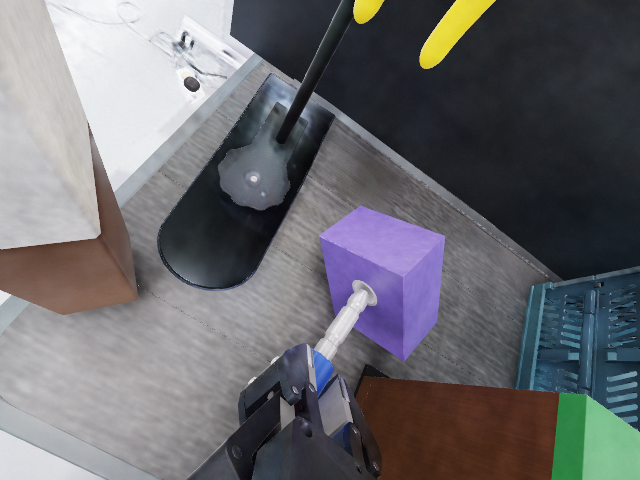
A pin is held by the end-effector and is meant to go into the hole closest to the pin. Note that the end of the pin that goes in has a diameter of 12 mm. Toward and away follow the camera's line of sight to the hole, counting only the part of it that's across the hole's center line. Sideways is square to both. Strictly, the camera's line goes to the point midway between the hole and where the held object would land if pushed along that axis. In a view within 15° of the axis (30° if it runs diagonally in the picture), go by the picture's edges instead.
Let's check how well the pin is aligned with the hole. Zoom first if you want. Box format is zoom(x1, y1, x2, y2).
zoom(310, 260, 410, 360)
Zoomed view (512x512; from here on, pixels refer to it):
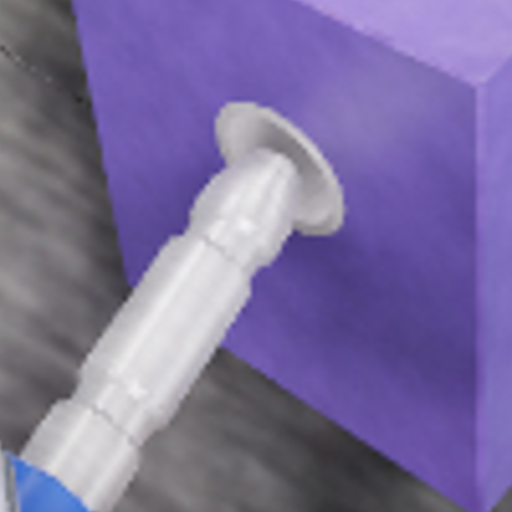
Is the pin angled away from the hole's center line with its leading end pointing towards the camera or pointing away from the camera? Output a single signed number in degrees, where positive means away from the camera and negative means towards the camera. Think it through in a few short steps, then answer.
If it were straight, the pin would be seen about 60° from end-on
It's seen about 60° from end-on
Its tail end leans 60 - 60 = 0°
Final answer: 0
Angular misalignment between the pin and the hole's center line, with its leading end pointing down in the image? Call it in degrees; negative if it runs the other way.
-11
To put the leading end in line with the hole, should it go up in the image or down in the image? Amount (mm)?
down, 0.4 mm
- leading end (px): (276, 166)
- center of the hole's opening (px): (278, 169)
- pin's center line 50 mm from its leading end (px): (67, 478)
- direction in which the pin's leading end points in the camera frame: [0.55, -0.63, 0.54]
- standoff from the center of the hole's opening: 2.3 mm
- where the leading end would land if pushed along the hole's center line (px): (287, 156)
